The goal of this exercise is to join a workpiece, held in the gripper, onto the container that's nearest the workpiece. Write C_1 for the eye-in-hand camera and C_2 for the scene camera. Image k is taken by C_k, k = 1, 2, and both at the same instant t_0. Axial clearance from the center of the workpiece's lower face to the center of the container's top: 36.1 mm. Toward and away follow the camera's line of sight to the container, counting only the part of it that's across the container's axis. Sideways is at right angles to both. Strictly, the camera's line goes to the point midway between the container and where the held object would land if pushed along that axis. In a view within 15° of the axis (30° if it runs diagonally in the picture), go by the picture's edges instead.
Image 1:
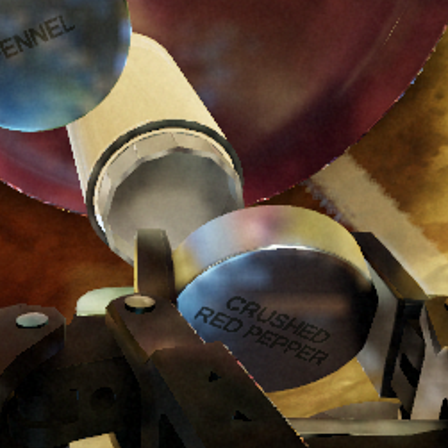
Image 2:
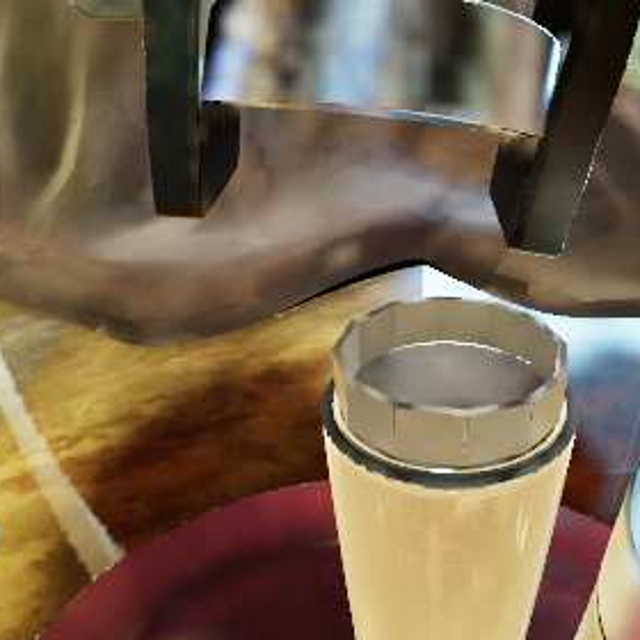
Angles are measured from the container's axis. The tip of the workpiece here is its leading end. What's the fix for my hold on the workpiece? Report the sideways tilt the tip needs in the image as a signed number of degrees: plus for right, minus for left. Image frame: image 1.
-10.9°
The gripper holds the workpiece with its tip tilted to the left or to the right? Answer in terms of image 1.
The tip is tilted to the right.
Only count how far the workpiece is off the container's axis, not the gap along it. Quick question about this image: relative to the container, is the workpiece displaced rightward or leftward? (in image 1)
It's displaced rightward.
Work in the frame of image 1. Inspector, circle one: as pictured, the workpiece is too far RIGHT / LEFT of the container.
Right
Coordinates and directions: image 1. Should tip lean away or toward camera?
away
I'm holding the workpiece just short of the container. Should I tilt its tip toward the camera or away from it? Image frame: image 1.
Away from the camera.
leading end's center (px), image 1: (261, 285)
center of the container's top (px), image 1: (173, 213)
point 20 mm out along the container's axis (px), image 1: (192, 256)
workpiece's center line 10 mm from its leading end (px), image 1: (268, 318)
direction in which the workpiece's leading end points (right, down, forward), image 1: [-0.01, -0.65, 0.76]
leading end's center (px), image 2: (372, 113)
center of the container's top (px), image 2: (452, 344)
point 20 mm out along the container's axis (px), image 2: (456, 222)
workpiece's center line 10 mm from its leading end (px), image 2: (383, 39)
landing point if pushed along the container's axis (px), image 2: (381, 353)
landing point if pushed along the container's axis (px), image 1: (216, 203)
